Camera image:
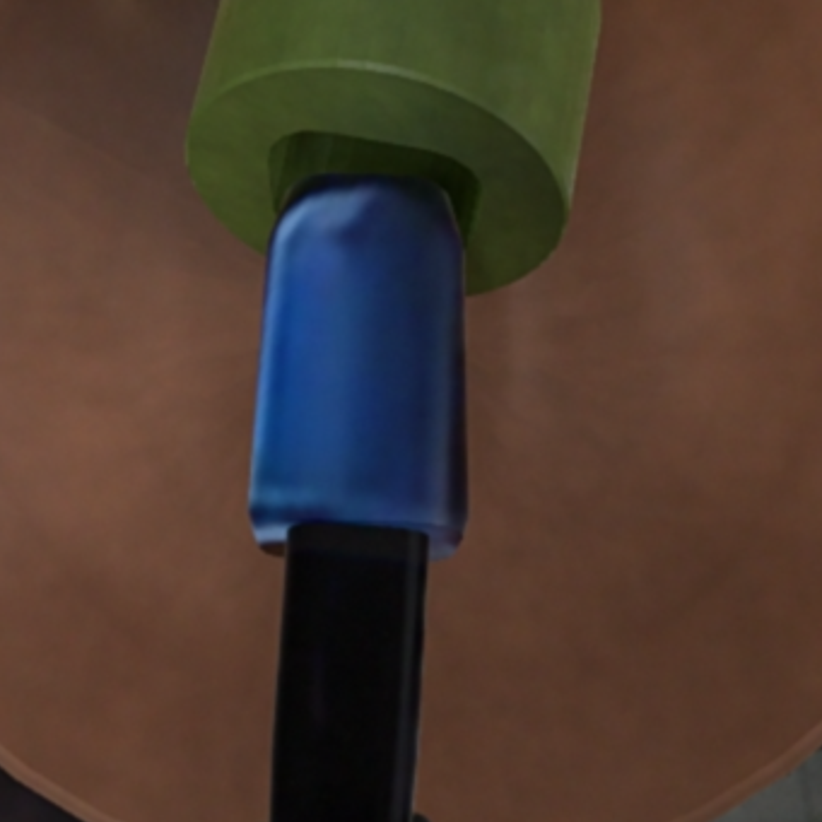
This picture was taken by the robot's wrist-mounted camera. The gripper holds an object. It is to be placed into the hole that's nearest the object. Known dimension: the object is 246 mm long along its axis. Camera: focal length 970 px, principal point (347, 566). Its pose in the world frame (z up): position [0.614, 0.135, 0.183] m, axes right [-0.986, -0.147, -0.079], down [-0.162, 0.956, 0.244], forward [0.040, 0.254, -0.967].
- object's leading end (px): (366, 207)
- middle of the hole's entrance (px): (373, 204)
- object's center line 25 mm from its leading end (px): (361, 395)
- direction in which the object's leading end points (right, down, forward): [0.03, -0.98, 0.19]
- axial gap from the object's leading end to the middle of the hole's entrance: 5 mm
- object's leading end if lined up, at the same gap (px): (366, 235)
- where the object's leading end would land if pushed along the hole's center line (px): (373, 174)

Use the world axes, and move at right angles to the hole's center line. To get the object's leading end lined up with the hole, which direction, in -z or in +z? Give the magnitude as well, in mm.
6 mm -z

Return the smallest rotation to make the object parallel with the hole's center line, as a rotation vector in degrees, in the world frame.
[1, 4, -9]

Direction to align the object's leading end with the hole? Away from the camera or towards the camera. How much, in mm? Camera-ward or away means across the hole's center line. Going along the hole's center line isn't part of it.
7 mm away

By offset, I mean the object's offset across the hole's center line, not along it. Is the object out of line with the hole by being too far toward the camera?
Yes

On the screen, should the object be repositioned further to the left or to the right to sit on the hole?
It should be repositioned further to the right.

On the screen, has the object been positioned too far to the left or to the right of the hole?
It has been positioned too far to the left.

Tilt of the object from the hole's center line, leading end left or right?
left

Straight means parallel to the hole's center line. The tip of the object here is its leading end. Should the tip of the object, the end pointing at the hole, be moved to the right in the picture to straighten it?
Yes

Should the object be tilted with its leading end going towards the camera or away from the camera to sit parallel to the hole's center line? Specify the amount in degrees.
0°

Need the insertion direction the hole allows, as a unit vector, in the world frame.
[-0.03, -0.89, -0.45]

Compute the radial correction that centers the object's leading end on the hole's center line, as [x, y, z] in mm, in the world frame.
[-0.2, 2.9, -5.9]
